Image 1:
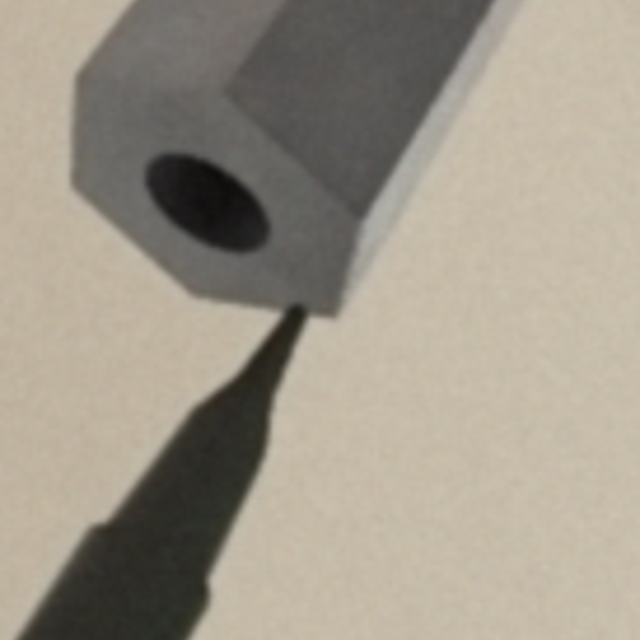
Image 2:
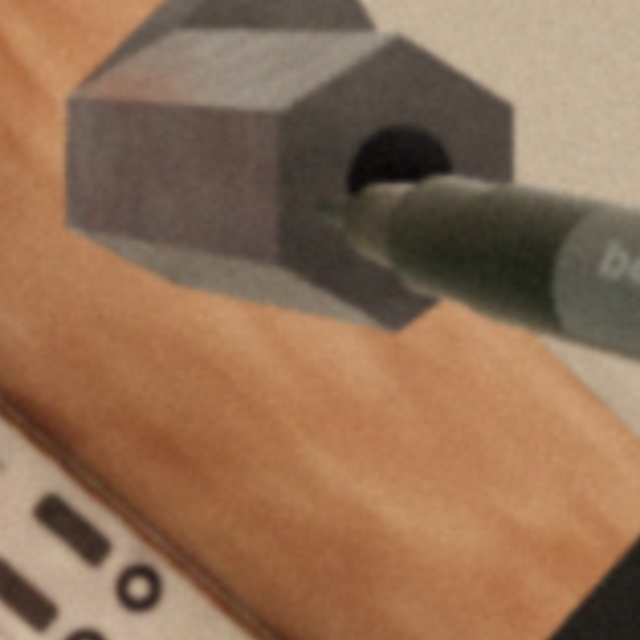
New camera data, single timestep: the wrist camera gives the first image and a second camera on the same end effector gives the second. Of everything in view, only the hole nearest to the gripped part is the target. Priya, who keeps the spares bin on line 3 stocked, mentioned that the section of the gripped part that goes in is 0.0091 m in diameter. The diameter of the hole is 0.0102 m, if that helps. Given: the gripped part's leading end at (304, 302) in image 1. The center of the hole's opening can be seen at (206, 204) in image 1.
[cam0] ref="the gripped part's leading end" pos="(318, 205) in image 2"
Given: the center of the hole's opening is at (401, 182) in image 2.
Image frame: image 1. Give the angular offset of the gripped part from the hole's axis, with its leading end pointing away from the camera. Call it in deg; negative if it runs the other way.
2
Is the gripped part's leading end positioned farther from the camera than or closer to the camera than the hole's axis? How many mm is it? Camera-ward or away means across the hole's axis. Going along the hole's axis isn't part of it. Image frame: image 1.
Closer, 3 mm
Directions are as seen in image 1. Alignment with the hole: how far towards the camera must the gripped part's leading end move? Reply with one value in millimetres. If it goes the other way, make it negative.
-3
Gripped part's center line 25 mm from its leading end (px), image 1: (130, 594)
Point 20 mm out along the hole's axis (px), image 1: (60, 417)
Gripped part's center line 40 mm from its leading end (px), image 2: (547, 261)
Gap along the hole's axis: 4 mm
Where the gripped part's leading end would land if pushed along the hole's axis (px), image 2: (296, 202)
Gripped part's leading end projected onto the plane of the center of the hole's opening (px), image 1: (333, 255)
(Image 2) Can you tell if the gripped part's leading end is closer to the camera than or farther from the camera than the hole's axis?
Closer
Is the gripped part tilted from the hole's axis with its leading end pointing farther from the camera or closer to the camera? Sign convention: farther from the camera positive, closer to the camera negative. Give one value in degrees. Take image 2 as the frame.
1
